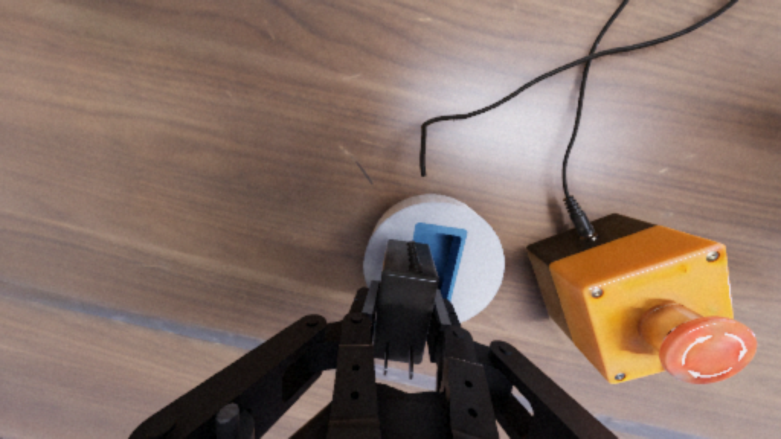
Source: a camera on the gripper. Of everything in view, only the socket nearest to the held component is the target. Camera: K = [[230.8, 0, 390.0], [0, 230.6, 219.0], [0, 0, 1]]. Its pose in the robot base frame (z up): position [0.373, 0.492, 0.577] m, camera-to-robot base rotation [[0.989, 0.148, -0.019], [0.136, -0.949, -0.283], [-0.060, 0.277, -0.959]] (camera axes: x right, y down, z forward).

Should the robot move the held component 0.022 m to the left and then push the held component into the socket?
No. That move goes the wrong way. Move the held component 0.022 m to the right. Then guide it straight in.
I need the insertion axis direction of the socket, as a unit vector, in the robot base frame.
[0.00, 0.00, -1.00]
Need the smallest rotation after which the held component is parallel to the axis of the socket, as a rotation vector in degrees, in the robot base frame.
[-1, -1, 0]
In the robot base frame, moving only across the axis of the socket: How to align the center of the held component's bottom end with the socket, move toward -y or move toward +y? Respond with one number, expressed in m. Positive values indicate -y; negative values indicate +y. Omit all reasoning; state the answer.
-0.006
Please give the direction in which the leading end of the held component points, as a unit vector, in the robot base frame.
[-0.01, 0.01, -1.00]
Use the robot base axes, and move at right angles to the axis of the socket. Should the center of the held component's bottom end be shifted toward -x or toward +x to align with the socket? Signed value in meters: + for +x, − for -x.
0.021
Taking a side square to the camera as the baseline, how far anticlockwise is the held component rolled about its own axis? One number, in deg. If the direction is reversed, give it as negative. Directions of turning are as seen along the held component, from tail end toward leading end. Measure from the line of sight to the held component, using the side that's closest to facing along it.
-8
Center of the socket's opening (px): (432, 270)
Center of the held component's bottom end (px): (403, 276)
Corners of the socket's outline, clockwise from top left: (418, 230), (462, 236), (445, 307), (405, 301)
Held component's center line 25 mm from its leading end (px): (403, 298)
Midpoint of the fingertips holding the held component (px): (403, 303)
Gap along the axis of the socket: 0.005 m
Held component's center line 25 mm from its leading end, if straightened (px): (402, 297)
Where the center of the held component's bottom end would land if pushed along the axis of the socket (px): (403, 273)
